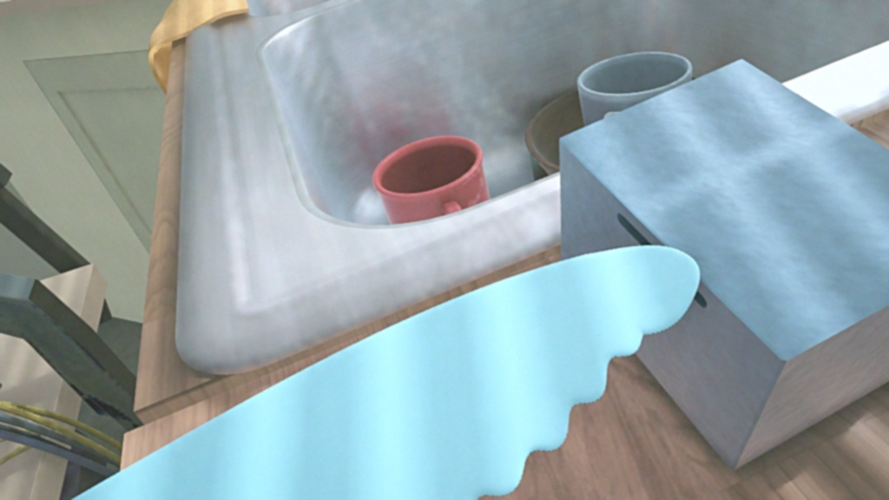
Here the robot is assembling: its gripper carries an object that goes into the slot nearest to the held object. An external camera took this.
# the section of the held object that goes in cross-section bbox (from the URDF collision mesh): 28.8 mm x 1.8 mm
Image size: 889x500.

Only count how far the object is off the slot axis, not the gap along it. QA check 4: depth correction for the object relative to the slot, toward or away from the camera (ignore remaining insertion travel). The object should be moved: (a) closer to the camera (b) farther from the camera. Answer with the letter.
b

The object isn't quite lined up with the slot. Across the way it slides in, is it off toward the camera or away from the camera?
toward

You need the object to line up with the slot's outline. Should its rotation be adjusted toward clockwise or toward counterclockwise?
It should be adjusted toward counterclockwise.

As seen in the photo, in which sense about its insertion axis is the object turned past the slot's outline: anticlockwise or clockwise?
clockwise
